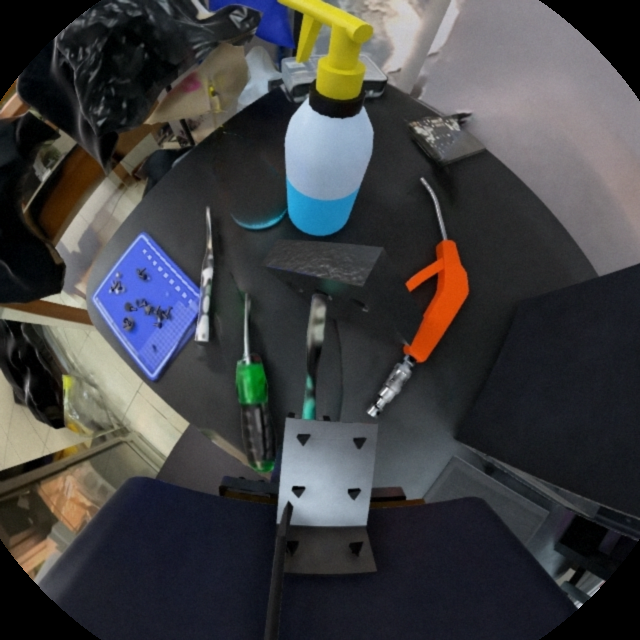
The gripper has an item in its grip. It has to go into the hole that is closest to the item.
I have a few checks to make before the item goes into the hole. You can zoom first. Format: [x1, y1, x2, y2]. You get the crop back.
[260, 260, 360, 360]
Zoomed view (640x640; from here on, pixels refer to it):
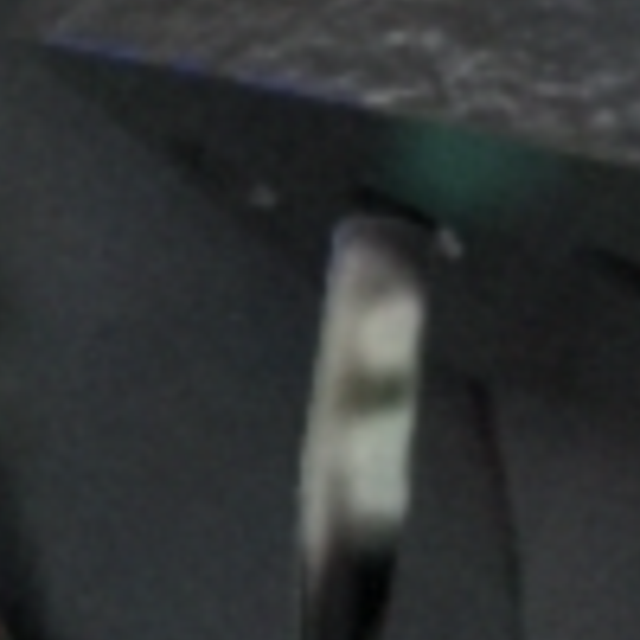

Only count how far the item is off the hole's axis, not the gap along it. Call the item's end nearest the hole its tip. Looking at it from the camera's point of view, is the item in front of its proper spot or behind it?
front

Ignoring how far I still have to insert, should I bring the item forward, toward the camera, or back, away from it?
I should bring it back.

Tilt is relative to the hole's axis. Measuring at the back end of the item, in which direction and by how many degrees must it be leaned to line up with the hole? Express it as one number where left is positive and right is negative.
+22°

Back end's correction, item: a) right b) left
b

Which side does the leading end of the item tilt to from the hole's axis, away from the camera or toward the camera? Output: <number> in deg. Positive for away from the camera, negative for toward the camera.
4

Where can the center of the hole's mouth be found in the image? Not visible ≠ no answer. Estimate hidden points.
(403, 222)

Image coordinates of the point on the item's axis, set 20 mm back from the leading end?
(362, 403)

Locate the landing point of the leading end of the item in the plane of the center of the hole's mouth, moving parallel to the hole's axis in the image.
(404, 198)

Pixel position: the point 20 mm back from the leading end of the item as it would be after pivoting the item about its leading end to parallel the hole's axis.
(297, 382)
